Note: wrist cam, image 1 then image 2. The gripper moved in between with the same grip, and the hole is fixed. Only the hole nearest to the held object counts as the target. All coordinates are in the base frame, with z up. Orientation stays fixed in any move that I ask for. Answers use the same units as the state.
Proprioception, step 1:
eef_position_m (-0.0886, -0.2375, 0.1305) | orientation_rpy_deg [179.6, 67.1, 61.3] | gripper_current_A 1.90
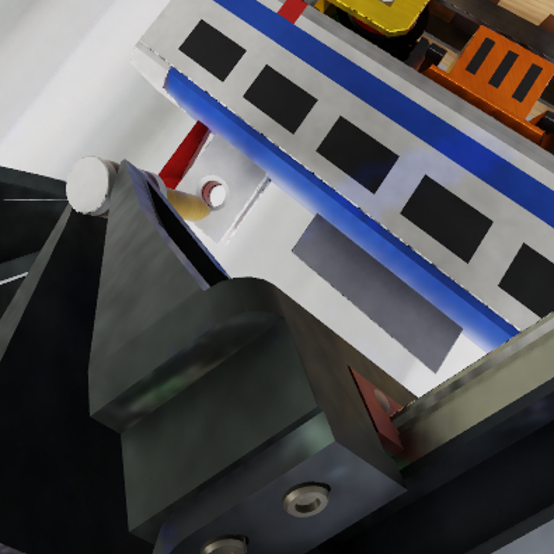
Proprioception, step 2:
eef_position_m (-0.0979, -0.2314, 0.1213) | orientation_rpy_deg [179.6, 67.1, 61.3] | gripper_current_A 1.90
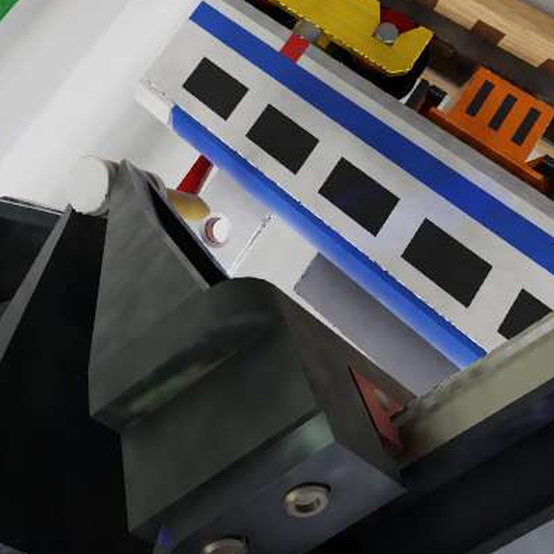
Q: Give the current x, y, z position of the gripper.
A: (-0.0979, -0.2314, 0.1213)
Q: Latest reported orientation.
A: [179.6, 67.1, 61.3]
